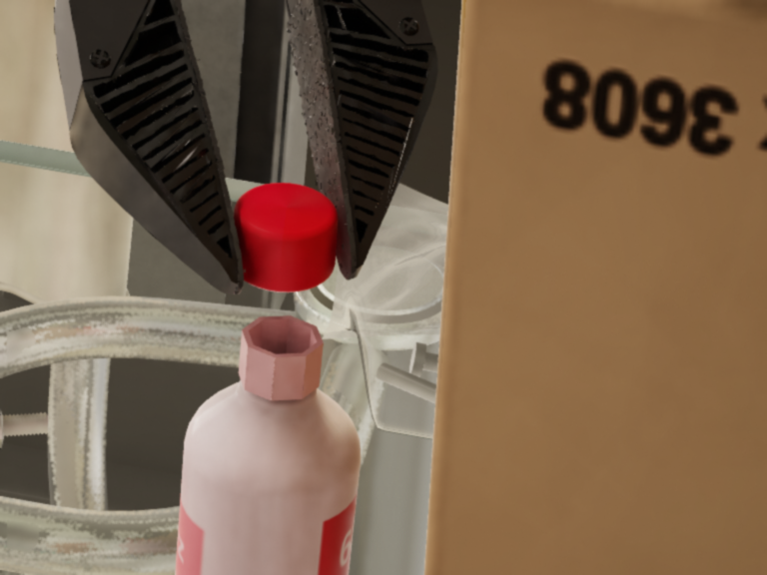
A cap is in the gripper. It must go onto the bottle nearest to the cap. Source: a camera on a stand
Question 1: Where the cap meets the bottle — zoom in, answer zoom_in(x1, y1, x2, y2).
zoom_in(130, 180, 410, 460)
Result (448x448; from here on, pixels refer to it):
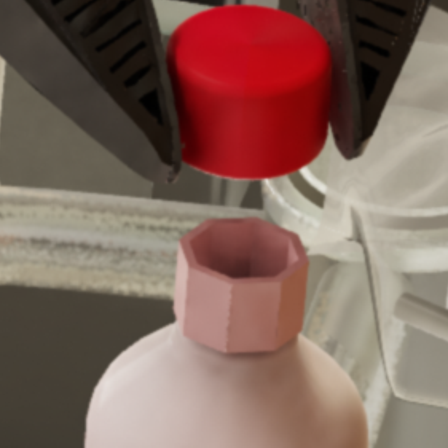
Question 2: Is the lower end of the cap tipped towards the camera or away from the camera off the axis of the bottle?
Away
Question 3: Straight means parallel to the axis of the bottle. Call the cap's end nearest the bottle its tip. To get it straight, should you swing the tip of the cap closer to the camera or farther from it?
closer
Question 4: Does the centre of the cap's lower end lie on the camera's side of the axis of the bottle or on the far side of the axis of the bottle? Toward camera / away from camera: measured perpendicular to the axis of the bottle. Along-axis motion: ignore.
Far side
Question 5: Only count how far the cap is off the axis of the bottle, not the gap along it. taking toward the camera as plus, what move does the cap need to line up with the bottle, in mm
+2.8 mm
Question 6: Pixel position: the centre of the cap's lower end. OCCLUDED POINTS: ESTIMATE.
(242, 136)
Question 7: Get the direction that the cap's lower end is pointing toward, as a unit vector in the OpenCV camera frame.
[-0.09, 0.82, 0.57]
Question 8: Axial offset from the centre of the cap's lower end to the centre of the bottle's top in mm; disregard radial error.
17.1 mm
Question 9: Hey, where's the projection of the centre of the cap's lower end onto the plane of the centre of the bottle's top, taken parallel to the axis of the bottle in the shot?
(234, 238)
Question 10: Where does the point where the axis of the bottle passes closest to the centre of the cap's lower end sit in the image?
(253, 147)
